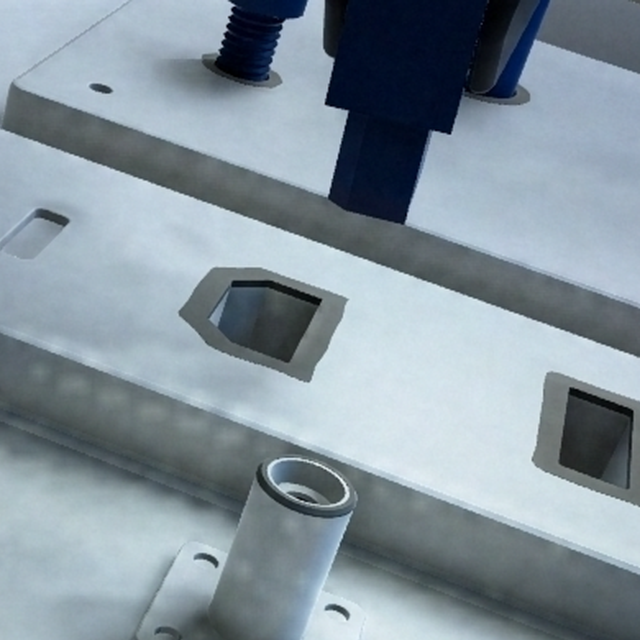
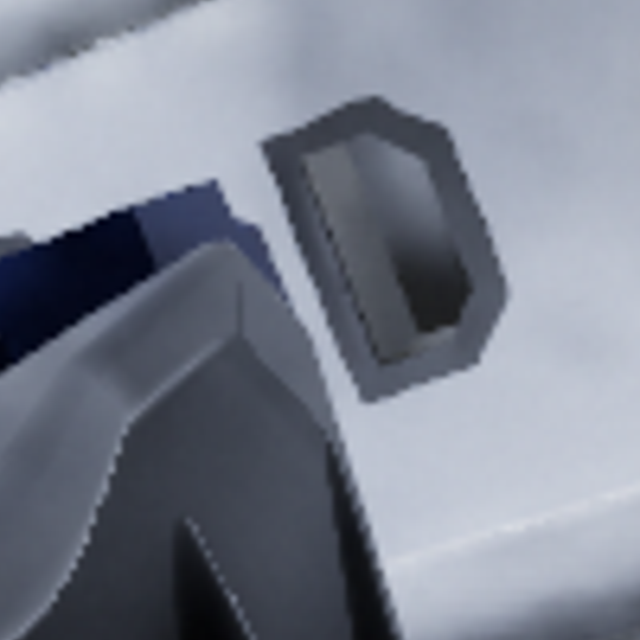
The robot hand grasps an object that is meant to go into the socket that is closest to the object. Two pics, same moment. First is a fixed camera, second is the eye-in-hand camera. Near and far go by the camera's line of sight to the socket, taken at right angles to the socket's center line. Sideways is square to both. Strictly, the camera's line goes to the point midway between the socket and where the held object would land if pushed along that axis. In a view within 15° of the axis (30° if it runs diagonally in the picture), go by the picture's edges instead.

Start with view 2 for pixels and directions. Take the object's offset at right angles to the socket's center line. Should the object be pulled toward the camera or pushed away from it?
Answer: pulled

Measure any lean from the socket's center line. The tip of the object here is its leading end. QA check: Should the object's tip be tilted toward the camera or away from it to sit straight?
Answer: The tip should be tilted 5° toward the camera.
